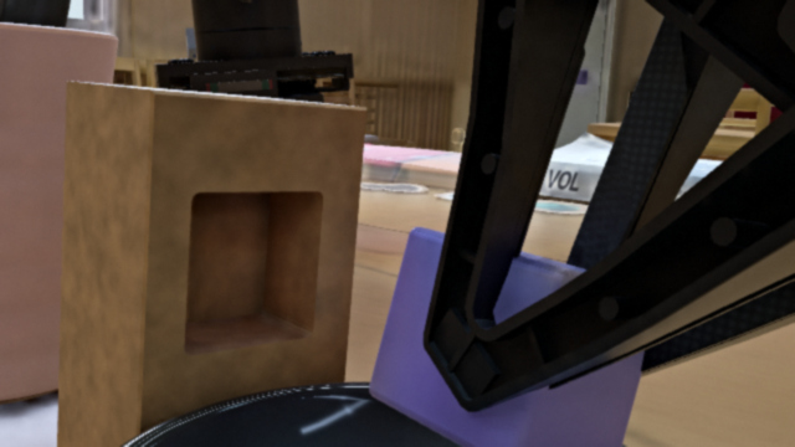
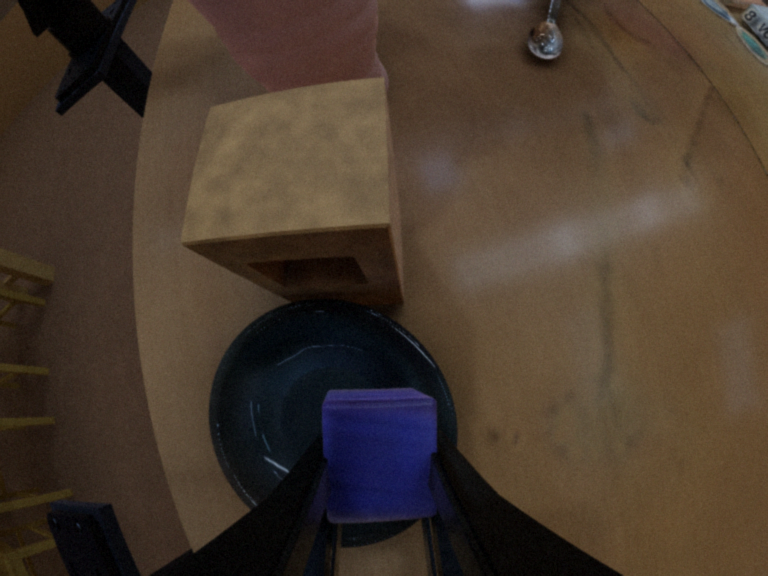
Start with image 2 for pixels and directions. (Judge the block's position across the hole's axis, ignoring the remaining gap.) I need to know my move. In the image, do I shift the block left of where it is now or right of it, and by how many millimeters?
Left of it, 16.6 mm
